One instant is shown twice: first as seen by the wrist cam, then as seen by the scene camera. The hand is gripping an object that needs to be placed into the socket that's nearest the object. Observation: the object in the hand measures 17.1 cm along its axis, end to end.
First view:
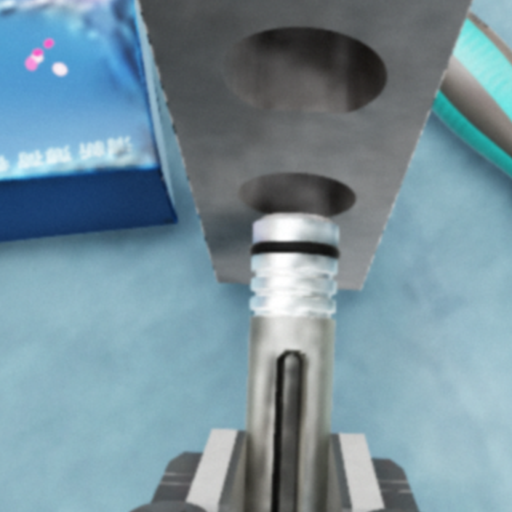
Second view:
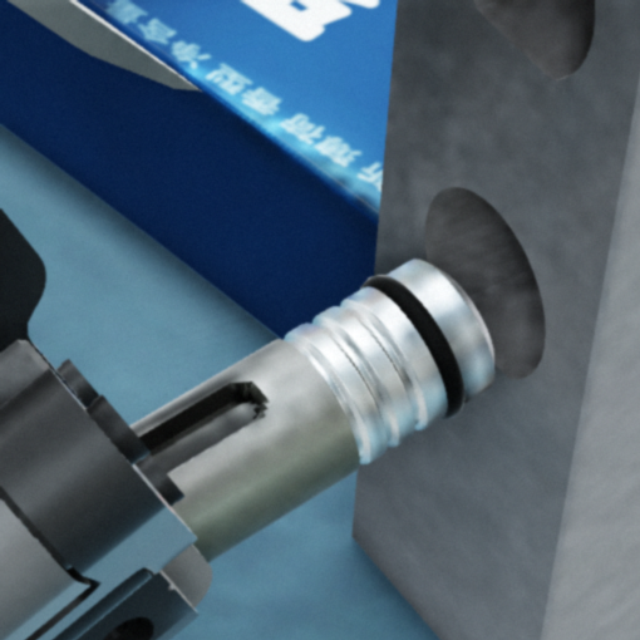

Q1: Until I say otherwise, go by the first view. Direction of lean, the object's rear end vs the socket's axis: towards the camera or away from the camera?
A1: Away

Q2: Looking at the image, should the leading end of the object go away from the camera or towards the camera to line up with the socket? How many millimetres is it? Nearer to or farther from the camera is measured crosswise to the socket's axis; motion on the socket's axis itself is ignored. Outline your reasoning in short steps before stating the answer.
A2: The first view: leading end at [296, 219], socket at [297, 197]
The second view: leading end at [459, 318], socket at [483, 284]
Let g be the gap along the axis, d the offset away from the first view's camera, and s the offset to the right in the first view
s ≈ 0.1 mm
In the first view it looks 4.3 mm out along the axis: 0.93 g + 0.38 d = 4.3
In the second view it looks 2.5 mm across the axis (down is positive): 0.62 d + 0.78 s = 2.5
Solving: g = 3.0 mm, d = 3.9 mm
Answer: Towards, 3.9 mm

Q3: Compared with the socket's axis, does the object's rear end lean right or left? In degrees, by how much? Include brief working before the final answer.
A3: Leading end at [296, 219]
50 mm back along its center line: [286, 465]
If it were straight, that would be at [283, 467]
The difference has a component of 3.0 px right
At about 5.09 px/mm, that's 3.0 / 5.09 = 0.6 mm
Its rear end leans asin(0.6 / 50) = 1° that way, so its leading end points left
Answer: Right, 1°

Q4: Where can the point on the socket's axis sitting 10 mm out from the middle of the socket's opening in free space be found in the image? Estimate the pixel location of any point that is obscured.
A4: [294, 245]

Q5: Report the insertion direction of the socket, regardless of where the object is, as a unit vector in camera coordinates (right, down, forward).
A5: [0.05, -0.98, 0.20]

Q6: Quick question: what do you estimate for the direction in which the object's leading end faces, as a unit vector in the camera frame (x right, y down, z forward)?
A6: [0.04, -1.00, 0.02]

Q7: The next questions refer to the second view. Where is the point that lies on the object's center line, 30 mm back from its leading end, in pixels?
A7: [242, 450]

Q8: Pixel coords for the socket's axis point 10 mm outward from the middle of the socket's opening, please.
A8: [412, 315]

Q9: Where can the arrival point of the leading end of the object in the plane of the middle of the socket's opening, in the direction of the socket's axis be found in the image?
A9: [481, 309]

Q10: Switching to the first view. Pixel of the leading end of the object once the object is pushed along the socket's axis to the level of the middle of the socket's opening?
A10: [297, 204]

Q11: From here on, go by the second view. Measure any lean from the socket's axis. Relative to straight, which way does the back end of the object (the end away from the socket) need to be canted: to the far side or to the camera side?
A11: Camera side

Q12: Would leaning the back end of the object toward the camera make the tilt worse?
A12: No

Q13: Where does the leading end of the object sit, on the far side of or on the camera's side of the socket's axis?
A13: Far side

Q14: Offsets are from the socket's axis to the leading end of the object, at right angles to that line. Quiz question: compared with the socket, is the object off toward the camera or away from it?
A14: Away from it
